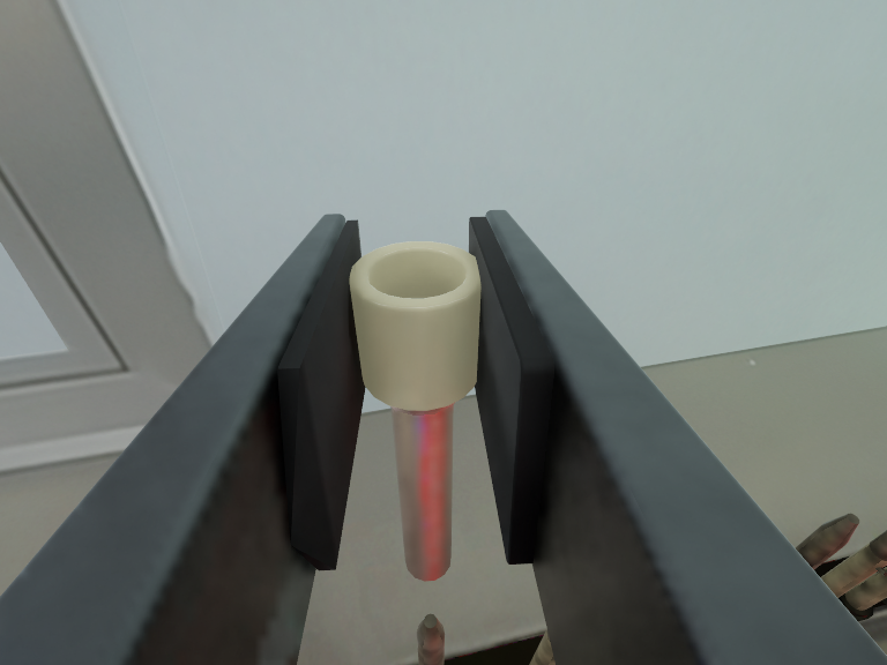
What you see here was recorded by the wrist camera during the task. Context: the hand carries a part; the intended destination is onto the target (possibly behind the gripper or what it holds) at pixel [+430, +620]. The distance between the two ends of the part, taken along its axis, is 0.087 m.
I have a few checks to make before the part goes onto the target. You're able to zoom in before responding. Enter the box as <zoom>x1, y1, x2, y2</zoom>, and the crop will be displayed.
<zoom>330, 455, 540, 665</zoom>
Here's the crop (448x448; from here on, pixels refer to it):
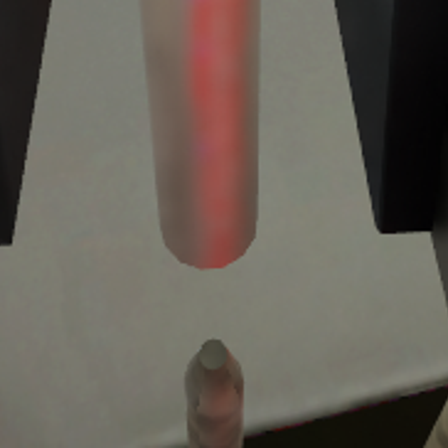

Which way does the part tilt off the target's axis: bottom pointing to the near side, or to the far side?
near side

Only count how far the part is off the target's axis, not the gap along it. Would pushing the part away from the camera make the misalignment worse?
Yes

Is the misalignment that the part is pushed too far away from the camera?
Yes

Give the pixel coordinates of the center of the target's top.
(213, 353)

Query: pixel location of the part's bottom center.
(208, 220)

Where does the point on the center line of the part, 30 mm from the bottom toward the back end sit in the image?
(203, 72)

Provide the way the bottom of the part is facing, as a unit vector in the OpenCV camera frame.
[0.00, 0.80, 0.60]

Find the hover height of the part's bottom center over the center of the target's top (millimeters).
33.8 mm

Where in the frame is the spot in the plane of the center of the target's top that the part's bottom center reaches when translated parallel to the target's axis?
(211, 318)
